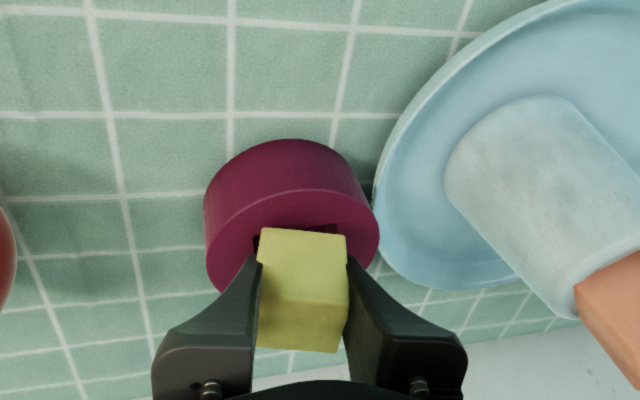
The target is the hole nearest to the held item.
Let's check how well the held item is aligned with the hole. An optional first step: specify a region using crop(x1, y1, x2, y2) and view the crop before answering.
crop(180, 150, 400, 370)
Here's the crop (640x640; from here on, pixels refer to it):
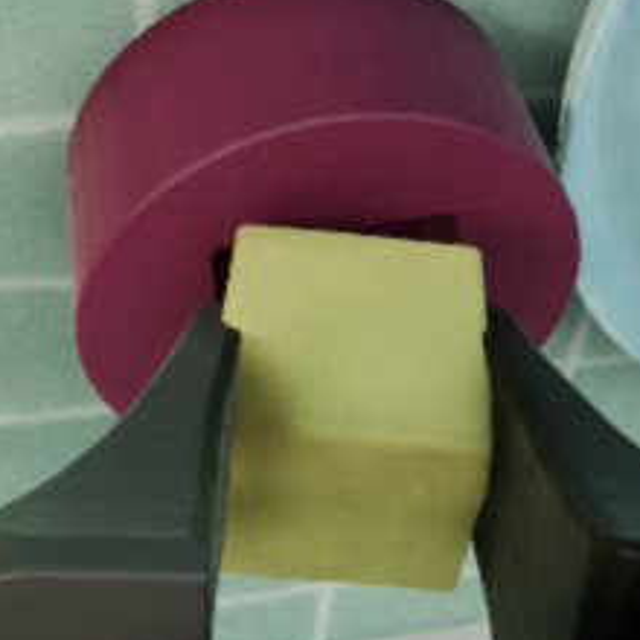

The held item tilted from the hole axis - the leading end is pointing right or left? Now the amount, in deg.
right, 14°

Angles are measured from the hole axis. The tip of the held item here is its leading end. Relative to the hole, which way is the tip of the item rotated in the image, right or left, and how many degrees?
Right, 14 degrees

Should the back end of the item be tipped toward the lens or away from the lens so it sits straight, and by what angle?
Away from the lens, 4°

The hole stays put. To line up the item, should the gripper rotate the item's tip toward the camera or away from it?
Rotate the tip 4° toward the camera.

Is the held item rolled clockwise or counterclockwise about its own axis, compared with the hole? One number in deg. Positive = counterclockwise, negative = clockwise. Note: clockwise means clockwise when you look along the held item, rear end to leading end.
-5

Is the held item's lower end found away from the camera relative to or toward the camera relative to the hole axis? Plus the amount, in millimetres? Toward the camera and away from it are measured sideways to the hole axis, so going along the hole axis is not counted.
toward, 7 mm

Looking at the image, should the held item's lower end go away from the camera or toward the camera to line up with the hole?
away

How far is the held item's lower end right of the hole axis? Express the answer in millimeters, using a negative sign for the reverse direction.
+2

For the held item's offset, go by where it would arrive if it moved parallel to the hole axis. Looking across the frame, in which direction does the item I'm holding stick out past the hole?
To the right.

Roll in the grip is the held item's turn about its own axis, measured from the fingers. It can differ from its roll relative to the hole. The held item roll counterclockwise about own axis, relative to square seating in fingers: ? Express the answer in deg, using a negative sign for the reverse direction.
+1

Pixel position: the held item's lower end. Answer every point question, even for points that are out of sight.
[350, 318]

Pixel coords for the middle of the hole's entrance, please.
[338, 311]

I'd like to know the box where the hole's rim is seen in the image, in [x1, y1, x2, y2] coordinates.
[209, 209, 458, 404]

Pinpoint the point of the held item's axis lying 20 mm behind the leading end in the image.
[342, 428]

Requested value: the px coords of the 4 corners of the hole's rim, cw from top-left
[209, 248], [458, 209], [449, 365], [228, 404]

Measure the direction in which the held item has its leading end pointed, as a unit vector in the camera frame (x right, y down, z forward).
[0.02, -0.65, 0.76]

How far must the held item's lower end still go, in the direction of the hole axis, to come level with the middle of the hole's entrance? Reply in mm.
8 mm

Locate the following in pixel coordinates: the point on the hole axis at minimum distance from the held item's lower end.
[348, 349]

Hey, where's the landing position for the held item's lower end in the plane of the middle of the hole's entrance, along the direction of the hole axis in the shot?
[340, 280]
